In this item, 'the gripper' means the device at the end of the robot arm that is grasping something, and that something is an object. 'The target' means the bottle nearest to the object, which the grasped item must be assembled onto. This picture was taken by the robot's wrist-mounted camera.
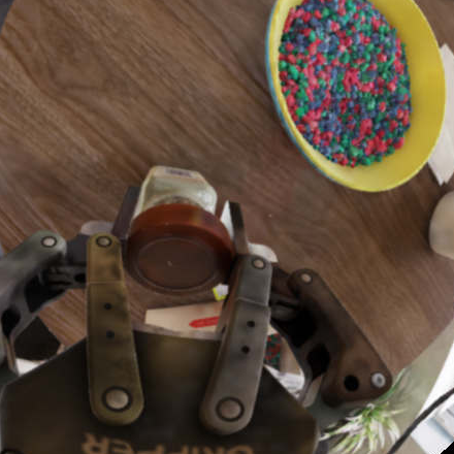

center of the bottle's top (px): (176, 230)
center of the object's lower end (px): (178, 244)
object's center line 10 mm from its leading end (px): (176, 261)
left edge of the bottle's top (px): (136, 233)
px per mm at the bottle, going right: 2.0
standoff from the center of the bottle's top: 19.2 mm
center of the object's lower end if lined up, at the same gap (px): (177, 243)
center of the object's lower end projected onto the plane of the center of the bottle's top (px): (176, 231)
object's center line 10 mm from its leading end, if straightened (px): (178, 253)
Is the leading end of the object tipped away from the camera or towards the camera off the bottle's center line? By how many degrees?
towards, 23 degrees
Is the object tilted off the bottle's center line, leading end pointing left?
no
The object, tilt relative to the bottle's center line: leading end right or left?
right
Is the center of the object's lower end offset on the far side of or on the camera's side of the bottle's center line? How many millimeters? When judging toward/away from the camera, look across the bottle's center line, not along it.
far side, 0.5 mm
